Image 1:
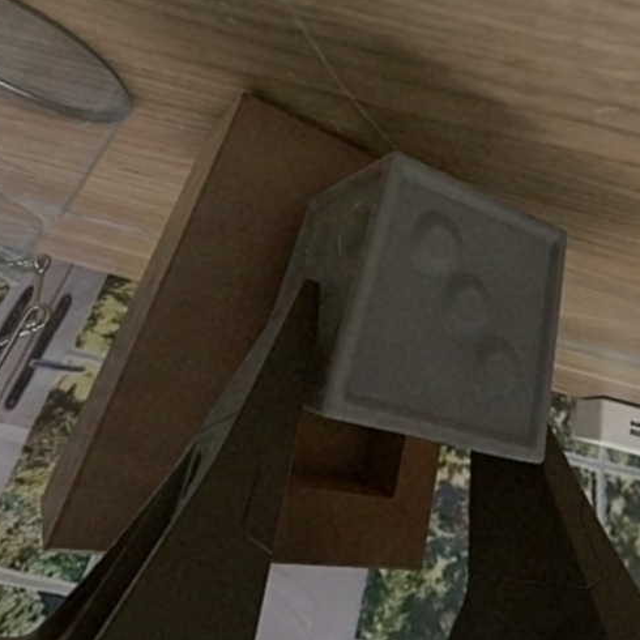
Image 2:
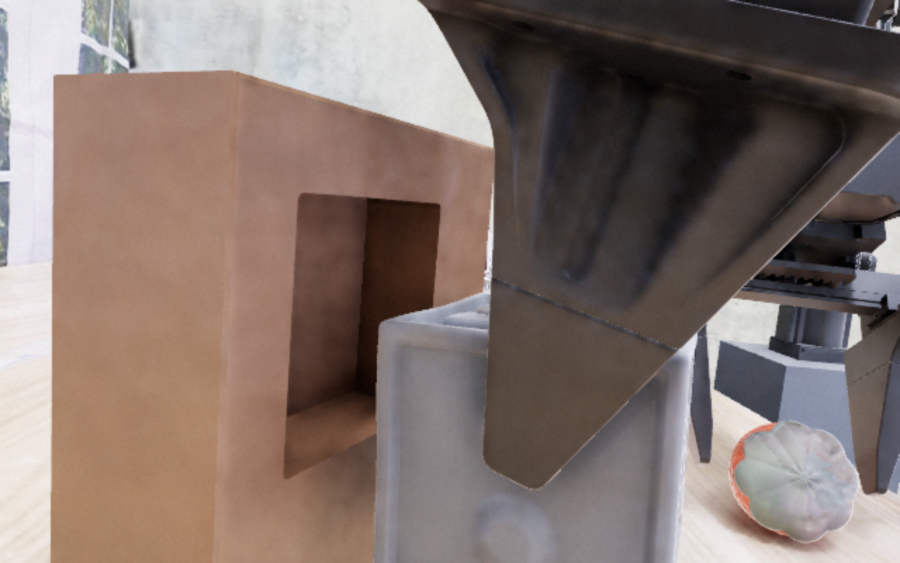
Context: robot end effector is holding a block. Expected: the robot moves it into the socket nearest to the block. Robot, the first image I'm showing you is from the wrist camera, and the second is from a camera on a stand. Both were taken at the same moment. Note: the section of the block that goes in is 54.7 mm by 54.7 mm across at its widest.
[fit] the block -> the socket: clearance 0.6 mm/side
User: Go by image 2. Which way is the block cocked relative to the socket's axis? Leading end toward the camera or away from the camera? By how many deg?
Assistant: 3° toward
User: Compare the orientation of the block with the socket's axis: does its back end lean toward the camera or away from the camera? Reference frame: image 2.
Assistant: Away
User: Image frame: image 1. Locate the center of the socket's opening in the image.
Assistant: (341, 385)
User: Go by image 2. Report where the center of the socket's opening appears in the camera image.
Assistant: (373, 321)
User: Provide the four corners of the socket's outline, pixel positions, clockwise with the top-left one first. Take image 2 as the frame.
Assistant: (298, 191), (441, 203), (424, 409), (282, 481)
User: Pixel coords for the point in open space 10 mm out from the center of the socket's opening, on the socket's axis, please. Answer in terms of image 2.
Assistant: (411, 329)
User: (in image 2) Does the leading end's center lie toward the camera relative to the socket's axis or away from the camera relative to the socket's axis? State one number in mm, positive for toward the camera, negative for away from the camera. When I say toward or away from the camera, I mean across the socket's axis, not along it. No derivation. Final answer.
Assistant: -12.6
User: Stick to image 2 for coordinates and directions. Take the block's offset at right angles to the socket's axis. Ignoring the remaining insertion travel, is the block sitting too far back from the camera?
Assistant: Yes.
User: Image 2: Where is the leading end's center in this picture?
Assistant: (431, 420)
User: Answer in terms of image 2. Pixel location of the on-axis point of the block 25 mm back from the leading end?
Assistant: (536, 438)
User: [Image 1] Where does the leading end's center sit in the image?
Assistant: (363, 309)
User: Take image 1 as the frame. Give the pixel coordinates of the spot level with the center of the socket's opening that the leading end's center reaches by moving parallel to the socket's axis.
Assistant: (343, 310)
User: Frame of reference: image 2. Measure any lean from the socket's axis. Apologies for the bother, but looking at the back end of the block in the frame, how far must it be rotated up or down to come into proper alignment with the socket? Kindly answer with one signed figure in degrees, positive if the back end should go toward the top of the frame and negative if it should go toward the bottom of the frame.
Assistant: -4°
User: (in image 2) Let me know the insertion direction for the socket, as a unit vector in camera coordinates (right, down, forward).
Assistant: [-0.89, -0.13, 0.45]
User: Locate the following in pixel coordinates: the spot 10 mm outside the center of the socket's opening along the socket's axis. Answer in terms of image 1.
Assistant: (357, 388)
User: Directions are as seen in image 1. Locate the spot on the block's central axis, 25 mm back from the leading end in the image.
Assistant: (403, 307)
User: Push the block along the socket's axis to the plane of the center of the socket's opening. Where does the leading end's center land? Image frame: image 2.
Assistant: (382, 407)
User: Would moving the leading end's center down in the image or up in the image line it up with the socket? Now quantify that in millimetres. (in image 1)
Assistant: 22.6 mm down
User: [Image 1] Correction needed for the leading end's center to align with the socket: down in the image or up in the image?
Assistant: Down
